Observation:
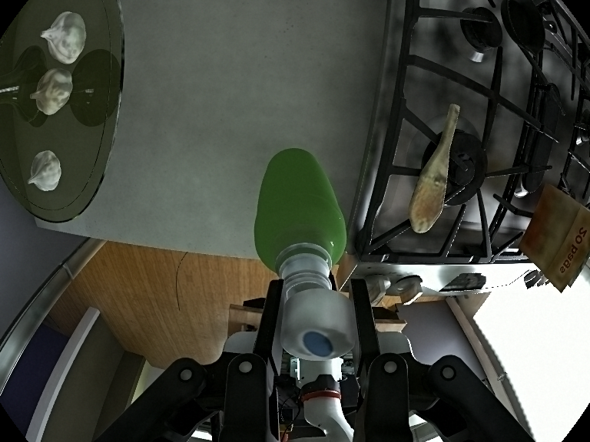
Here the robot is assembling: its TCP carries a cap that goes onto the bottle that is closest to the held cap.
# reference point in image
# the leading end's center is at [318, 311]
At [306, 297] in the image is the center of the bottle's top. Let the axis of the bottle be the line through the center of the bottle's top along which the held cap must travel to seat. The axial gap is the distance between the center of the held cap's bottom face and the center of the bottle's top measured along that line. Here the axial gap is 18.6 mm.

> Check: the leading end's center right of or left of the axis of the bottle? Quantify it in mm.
right, 4.7 mm
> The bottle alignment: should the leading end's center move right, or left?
left
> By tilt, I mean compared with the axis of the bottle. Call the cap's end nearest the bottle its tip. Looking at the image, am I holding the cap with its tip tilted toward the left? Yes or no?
No
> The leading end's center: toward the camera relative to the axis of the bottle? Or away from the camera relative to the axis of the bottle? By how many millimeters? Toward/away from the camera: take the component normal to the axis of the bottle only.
toward, 10.7 mm
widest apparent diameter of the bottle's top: 50 px
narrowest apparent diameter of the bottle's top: 33 px
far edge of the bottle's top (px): [308, 313]
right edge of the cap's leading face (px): [353, 309]
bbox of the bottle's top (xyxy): [281, 280, 331, 313]
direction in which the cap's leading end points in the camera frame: [0.07, -0.50, 0.87]
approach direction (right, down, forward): [-0.03, -0.49, 0.87]
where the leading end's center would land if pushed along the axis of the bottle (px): [314, 282]
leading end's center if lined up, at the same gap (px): [309, 326]
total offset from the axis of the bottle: 11.7 mm
